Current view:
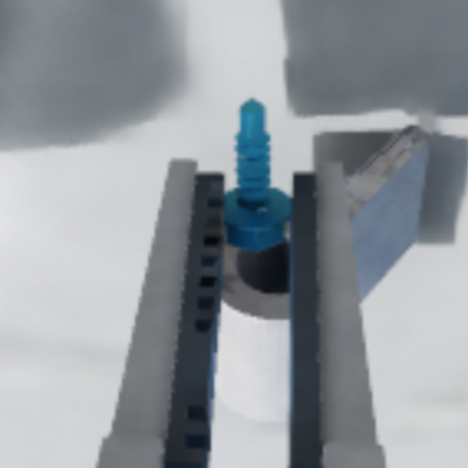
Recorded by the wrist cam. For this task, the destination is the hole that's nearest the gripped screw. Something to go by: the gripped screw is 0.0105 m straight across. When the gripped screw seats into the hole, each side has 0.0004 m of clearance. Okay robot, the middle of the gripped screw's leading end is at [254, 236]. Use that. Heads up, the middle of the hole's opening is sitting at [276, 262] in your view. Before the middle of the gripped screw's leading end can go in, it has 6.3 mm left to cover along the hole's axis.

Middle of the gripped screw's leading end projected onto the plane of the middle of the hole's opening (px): [254, 265]
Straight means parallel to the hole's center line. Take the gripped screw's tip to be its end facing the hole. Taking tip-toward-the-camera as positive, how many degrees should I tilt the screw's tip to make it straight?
-17 degrees
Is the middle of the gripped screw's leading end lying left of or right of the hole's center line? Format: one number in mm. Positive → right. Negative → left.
-3
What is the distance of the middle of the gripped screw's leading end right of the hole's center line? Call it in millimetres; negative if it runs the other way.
-3
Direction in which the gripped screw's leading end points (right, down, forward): [0.02, 0.81, 0.58]
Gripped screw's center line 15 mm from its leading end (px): [252, 137]
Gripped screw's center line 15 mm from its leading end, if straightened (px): [253, 159]
